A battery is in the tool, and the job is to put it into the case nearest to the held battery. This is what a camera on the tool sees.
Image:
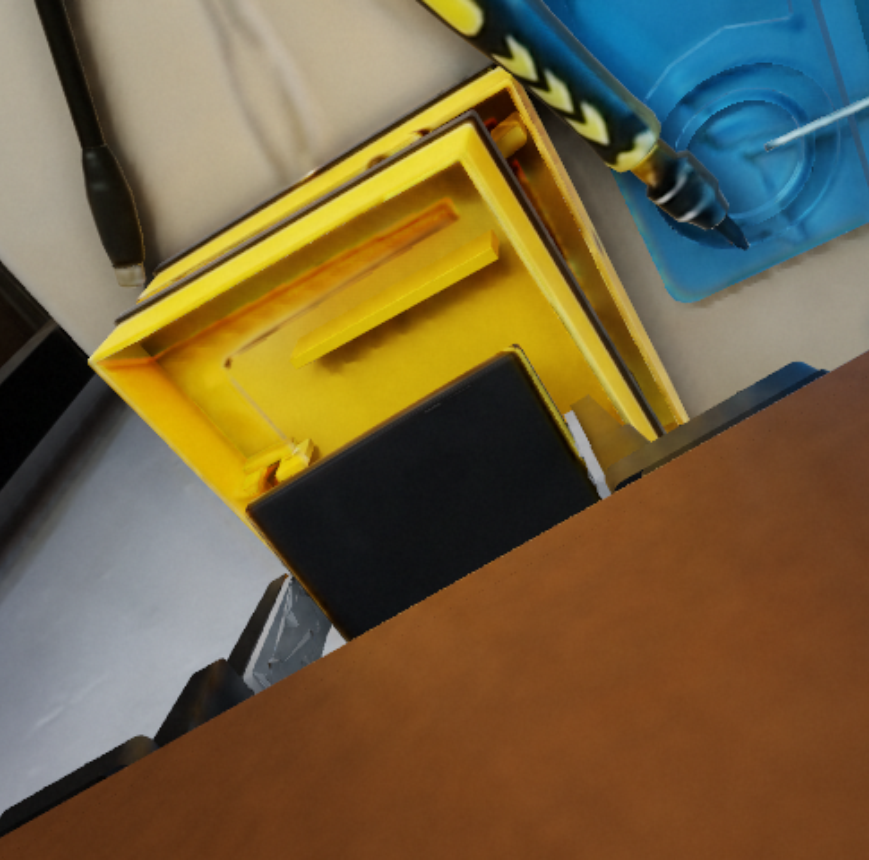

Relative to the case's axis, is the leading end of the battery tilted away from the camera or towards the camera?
Away
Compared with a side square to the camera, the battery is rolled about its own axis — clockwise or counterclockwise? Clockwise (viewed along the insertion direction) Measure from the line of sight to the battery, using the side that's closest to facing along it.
Counterclockwise
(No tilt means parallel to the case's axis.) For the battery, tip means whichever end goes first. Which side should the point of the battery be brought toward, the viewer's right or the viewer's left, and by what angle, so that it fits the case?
The viewer's right, 7°
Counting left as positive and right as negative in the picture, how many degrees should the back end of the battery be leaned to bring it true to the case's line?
7°
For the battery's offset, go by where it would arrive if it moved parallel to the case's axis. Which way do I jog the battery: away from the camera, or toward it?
toward
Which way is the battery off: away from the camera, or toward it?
away
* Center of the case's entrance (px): [458, 514]
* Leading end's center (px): [482, 578]
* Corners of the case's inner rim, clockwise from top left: [97, 364], [454, 136], [759, 640], [459, 736]
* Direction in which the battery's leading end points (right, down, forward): [-0.06, -0.38, 0.92]
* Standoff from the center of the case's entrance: 17 mm
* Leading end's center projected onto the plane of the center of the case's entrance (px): [484, 527]
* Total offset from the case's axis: 8 mm
